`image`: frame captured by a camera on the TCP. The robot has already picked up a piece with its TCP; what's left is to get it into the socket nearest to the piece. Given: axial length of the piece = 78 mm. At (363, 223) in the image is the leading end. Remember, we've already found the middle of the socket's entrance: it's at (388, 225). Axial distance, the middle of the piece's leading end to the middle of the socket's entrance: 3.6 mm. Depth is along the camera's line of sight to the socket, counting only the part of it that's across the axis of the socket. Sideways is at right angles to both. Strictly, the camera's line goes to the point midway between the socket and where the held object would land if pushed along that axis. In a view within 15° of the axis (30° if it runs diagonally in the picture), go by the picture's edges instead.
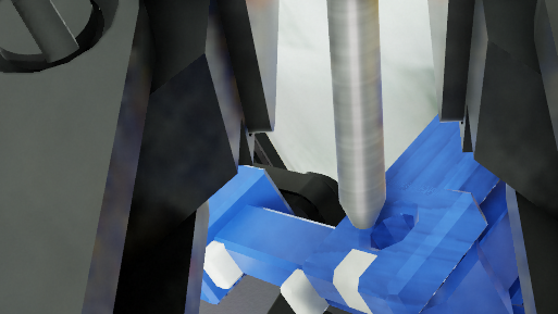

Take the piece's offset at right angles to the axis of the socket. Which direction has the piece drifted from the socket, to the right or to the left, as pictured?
It has drifted to the left.
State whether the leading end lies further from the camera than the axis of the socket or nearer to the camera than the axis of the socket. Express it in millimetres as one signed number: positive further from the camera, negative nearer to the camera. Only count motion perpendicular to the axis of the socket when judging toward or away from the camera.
-2.0
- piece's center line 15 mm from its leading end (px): (358, 123)
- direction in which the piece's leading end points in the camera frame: [0.00, 0.91, 0.42]
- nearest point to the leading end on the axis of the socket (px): (376, 205)
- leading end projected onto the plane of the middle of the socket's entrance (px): (376, 243)
